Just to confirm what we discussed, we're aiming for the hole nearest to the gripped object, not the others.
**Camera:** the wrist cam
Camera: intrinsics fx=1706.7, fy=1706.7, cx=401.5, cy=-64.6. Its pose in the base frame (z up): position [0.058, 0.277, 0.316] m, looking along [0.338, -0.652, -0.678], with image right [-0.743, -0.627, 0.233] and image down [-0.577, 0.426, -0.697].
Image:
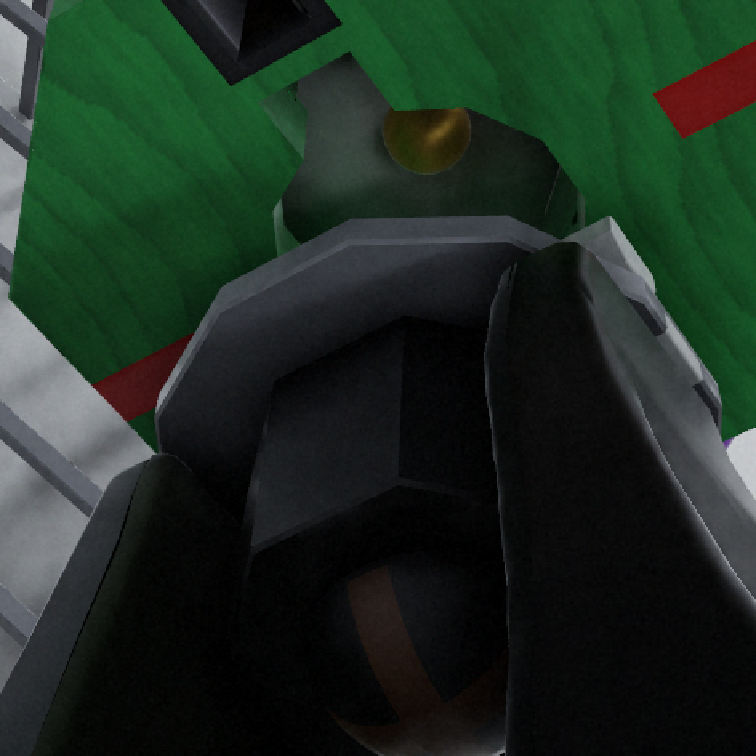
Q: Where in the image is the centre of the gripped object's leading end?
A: x=439, y=333
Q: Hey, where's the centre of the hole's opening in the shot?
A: x=430, y=236
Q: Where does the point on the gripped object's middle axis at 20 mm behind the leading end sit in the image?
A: x=438, y=514
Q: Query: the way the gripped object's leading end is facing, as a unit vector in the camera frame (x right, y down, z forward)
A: [0.03, -0.42, 0.91]
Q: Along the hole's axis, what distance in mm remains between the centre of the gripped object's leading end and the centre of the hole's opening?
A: 6 mm
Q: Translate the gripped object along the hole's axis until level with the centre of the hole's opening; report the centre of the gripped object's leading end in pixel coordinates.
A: x=438, y=286
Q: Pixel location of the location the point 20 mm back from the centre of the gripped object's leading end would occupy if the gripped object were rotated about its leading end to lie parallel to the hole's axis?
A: x=447, y=526
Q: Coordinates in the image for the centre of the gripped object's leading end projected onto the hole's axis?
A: x=432, y=282
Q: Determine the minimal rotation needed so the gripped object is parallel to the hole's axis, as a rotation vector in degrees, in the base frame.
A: [-2, -2, 2]
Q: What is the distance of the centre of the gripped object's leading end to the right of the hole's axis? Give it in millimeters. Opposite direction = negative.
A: 0
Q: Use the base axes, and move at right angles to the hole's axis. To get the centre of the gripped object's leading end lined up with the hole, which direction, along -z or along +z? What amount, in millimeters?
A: 5 mm +z
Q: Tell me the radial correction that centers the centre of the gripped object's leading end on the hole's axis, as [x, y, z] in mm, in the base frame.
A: [2.3, 0.1, 4.7]
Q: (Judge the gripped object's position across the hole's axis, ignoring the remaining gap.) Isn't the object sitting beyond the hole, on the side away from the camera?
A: Yes
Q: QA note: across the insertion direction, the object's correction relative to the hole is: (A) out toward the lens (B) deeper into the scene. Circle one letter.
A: A
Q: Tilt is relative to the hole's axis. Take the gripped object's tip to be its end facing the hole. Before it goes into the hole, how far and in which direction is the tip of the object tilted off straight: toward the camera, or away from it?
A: 3° away from the camera
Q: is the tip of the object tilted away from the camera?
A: yes
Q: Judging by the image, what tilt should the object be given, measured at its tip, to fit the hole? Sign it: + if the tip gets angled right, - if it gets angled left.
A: -2°
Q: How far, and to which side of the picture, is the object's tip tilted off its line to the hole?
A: 2° to the right
